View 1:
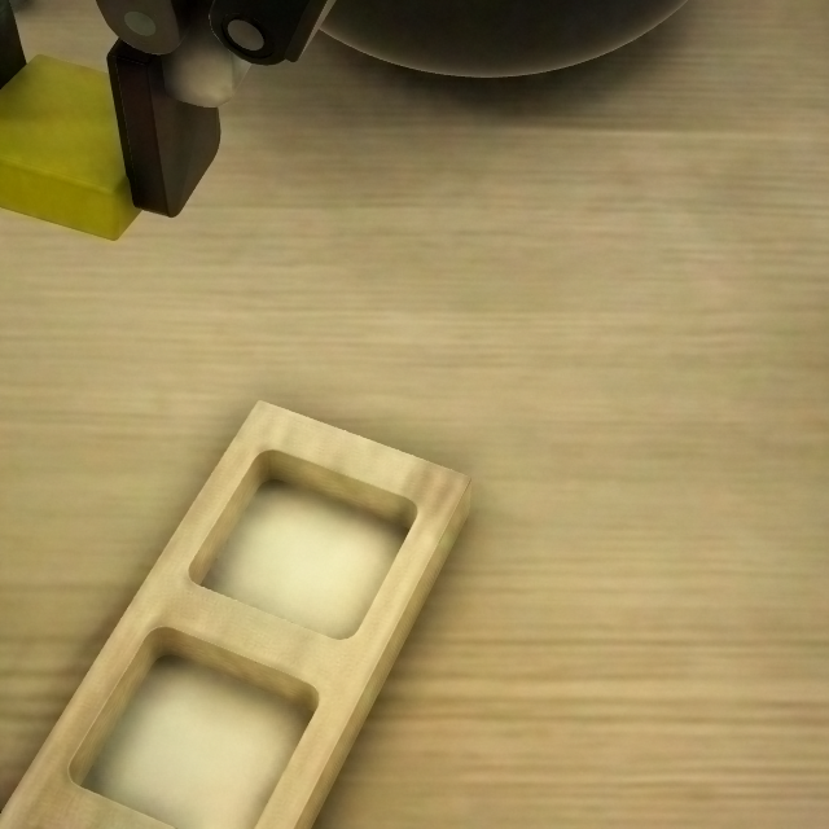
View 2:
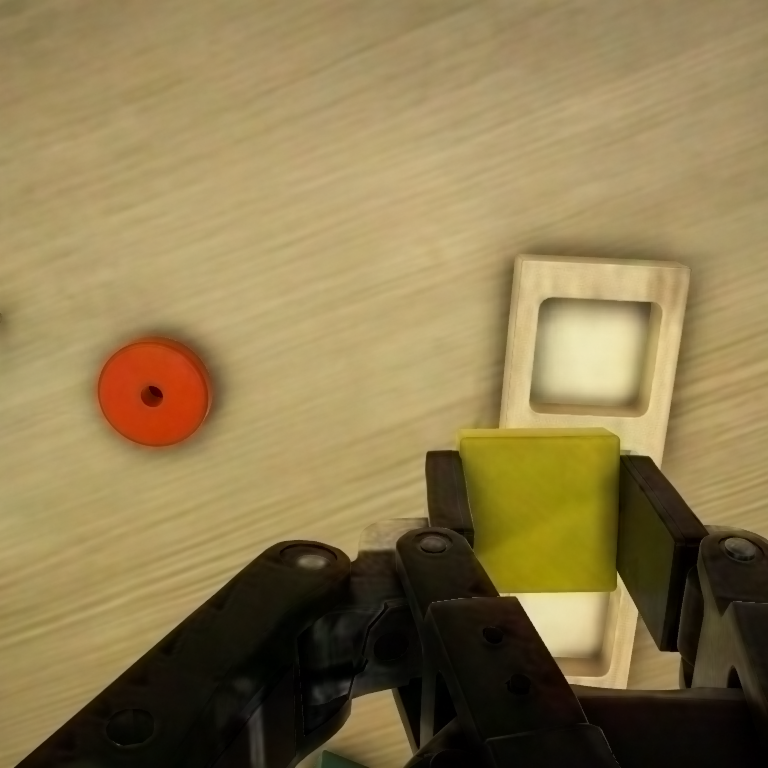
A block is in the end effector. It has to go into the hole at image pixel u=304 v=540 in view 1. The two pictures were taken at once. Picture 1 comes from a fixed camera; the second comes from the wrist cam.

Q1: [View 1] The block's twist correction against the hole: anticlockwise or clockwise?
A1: The twist correction is clockwise.

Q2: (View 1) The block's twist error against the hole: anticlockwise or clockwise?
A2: The twist error is anticlockwise.

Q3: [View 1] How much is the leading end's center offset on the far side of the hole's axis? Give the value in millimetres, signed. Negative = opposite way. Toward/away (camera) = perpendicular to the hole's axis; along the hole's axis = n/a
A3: 16.6

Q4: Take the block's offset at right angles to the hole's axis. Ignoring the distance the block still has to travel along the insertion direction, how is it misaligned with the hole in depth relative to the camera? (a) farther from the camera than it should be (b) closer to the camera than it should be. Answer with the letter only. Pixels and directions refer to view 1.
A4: a

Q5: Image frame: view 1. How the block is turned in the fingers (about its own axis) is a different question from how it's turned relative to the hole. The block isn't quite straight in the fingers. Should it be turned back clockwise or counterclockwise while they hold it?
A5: It should be turned back clockwise, 2 degrees.

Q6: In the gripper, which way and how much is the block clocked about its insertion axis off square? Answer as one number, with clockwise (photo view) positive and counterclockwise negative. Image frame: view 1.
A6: -2°

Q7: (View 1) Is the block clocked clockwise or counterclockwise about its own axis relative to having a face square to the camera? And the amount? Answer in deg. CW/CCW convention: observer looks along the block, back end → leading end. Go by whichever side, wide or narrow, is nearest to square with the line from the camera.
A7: 30° clockwise

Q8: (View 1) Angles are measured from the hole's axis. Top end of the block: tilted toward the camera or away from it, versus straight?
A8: Away

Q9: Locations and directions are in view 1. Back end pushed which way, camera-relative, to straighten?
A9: Toward the camera.

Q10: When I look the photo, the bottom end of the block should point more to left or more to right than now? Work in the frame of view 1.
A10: right

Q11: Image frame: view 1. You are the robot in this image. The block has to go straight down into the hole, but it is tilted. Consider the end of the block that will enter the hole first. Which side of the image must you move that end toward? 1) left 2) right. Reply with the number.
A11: 2
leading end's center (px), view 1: (77, 170)
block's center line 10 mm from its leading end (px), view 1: (74, 122)
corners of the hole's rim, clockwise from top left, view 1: (263, 444), (423, 504), (349, 645), (181, 578)
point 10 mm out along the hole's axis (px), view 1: (303, 514)
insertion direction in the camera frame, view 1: [-0.02, 0.61, 0.79]
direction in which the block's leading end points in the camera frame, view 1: [-0.09, 0.73, 0.68]
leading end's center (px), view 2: (530, 502)
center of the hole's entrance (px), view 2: (594, 359)
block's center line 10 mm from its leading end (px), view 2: (539, 515)
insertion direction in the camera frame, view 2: [0.00, -0.29, 0.96]
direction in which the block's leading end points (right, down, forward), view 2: [-0.01, -0.12, 0.99]
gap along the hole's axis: 101.0 mm
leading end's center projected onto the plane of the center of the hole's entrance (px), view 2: (476, 369)
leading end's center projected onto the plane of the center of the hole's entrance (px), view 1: (139, 499)

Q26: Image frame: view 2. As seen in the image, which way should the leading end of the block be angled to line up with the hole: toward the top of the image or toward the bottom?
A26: top

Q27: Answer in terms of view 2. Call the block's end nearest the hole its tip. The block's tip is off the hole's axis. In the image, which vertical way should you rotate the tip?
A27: Up

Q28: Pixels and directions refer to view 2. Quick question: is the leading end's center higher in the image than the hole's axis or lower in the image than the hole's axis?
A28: lower

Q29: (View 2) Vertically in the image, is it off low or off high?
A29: Low
